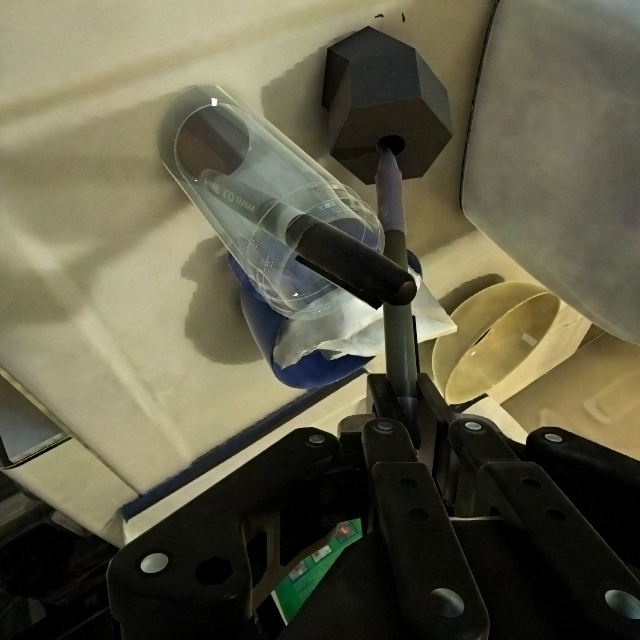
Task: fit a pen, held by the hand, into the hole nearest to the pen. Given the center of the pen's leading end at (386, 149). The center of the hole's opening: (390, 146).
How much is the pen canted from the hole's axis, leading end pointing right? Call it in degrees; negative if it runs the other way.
0.7
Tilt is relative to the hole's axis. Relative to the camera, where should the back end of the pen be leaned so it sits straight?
Away from the camera
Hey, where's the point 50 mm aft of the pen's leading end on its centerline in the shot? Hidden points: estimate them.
(392, 241)
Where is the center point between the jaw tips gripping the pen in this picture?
(394, 398)
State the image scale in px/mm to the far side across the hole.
1.7
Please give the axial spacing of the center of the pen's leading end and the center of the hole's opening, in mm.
1.8 mm
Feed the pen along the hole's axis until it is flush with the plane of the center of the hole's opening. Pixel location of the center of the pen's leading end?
(386, 146)
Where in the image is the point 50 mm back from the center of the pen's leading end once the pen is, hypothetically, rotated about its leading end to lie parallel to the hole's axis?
(394, 245)
